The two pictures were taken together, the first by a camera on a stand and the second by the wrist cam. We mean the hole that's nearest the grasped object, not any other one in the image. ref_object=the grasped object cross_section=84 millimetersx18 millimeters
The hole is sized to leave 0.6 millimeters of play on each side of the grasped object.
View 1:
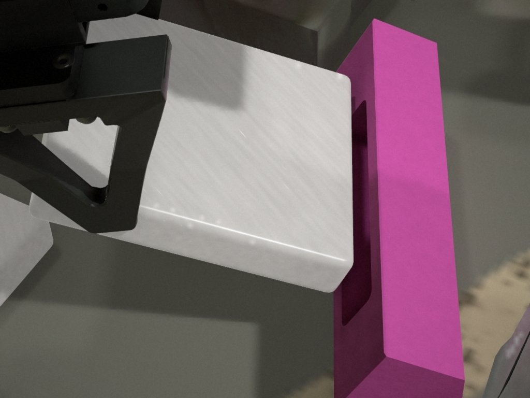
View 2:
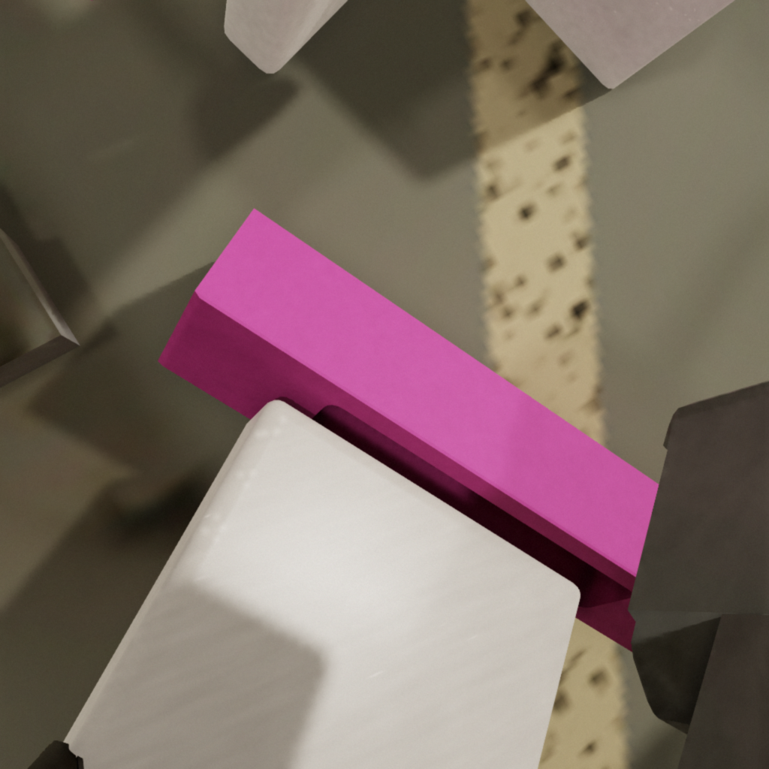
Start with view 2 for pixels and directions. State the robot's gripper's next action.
Swing the grasped object's rear end 4° toward the camera, pivoting on its leading end. Shift the grasped object 11.1 mm right and 3.4 mm away from the camera. Then slide it straight in.
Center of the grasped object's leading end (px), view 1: (344, 180)
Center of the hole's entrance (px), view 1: (354, 207)
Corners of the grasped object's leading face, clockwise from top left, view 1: (352, 75), (356, 265), (334, 296), (333, 107)
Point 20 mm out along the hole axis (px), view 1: (299, 188)
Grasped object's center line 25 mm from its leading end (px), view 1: (273, 161)
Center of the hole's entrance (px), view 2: (468, 515)
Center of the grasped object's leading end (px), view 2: (420, 503)
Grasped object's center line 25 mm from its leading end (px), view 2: (379, 606)
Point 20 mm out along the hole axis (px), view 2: (443, 595)
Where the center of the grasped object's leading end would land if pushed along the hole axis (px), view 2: (424, 492)
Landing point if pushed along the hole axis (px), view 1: (351, 183)
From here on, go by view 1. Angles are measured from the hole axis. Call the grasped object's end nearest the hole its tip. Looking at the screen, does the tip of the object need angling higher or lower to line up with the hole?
Lower
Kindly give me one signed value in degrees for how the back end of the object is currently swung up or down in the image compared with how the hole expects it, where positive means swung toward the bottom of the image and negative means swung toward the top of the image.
+3°
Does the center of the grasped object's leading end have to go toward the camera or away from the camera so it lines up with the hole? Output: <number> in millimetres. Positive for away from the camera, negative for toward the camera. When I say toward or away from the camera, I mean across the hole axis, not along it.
-9.2
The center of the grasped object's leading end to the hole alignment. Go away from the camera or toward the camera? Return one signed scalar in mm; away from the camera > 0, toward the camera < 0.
-9.2
